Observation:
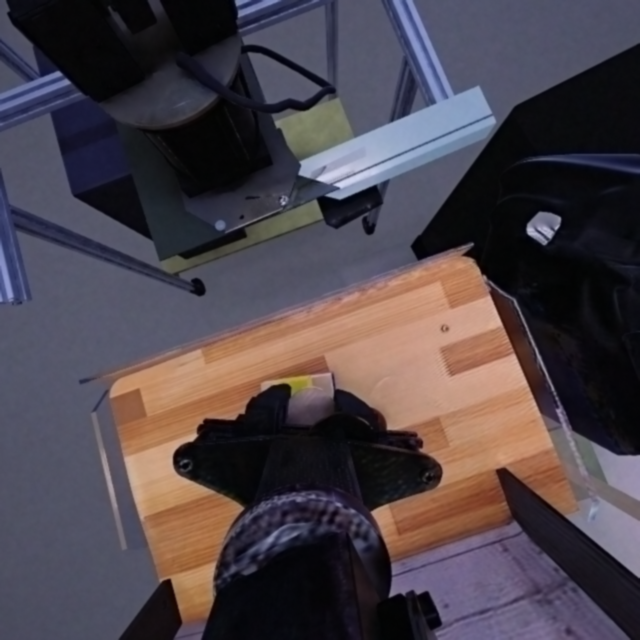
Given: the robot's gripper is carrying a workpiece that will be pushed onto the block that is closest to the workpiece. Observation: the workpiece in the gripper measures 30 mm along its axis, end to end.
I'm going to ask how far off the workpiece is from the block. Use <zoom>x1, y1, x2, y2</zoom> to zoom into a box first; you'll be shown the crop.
<zoom>260, 350, 400, 490</zoom>
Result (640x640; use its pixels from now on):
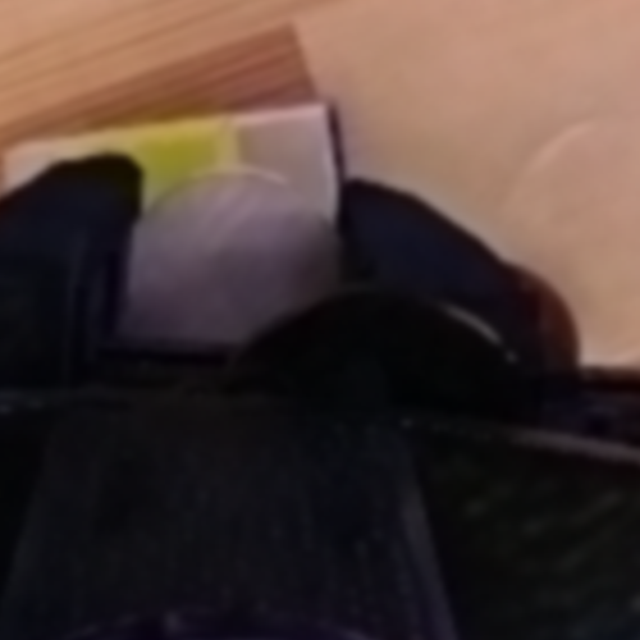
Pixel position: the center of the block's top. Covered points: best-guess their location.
(145, 233)
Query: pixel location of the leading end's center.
(231, 270)
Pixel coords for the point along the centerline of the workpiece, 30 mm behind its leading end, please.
(232, 296)
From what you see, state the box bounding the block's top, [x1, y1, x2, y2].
[48, 130, 244, 337]
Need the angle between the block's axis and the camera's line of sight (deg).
14 deg
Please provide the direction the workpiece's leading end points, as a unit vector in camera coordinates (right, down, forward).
[-0.04, 0.20, 0.98]
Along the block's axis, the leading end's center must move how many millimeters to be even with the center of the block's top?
Can't tell exactly from nearly end-on: roughly 10 to 33 mm. A look from the side would help.
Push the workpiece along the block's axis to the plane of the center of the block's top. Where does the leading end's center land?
(245, 238)
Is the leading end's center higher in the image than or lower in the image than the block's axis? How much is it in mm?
lower, 0.6 mm
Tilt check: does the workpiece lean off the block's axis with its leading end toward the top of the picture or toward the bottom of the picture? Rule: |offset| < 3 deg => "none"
down
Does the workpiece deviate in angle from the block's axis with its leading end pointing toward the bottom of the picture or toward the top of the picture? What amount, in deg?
down, 6 deg
